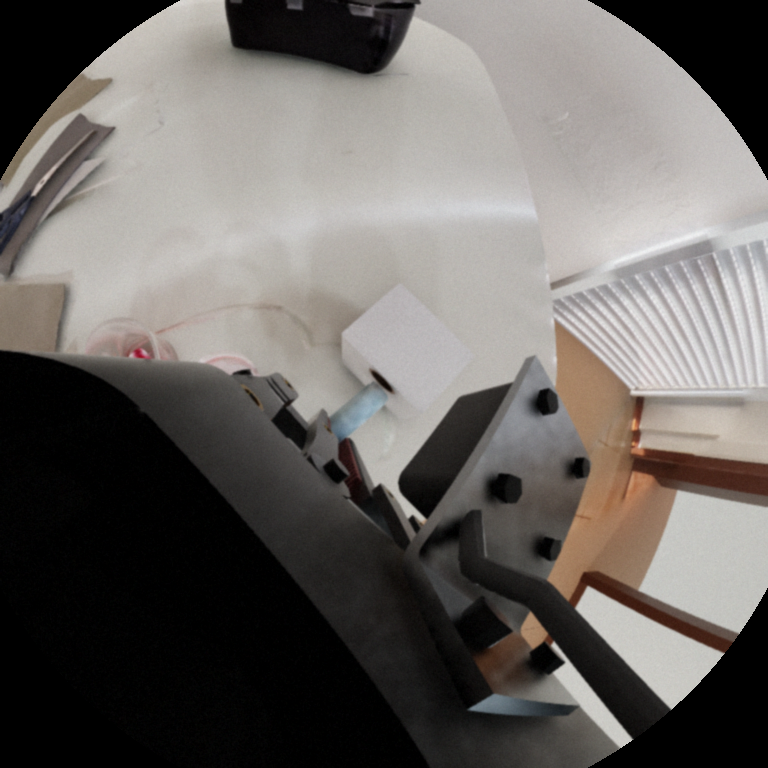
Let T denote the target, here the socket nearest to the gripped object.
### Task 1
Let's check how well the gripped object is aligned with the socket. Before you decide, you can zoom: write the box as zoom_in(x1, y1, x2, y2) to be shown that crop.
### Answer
zoom_in(320, 360, 420, 460)
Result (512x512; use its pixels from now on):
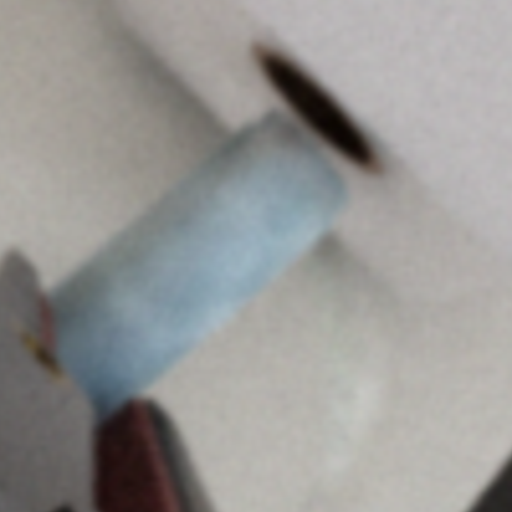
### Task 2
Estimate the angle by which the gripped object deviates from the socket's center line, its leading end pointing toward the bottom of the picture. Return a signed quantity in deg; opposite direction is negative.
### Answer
+4
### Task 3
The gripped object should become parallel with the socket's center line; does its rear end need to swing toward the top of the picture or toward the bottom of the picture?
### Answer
down
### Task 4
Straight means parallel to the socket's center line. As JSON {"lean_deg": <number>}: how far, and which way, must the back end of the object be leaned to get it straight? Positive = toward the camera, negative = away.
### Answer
{"lean_deg": 3}
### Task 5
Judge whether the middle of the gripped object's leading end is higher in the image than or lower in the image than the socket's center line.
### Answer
lower
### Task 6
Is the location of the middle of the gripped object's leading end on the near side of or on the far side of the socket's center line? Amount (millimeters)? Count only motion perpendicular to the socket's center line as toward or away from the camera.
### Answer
Can't tell exactly from this view: somewhere between 5.0 mm to the near side and 7.0 mm to the far side. A closer look or another angle would help.
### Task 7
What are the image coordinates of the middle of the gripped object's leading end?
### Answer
[315, 151]
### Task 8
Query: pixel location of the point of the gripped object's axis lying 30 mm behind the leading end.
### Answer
[121, 320]
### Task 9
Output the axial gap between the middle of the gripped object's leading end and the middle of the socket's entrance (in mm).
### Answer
2.5 mm
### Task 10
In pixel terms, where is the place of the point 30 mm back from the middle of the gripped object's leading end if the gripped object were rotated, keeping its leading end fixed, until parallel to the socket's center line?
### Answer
[133, 332]
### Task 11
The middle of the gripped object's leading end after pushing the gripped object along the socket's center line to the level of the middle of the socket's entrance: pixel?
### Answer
[330, 136]
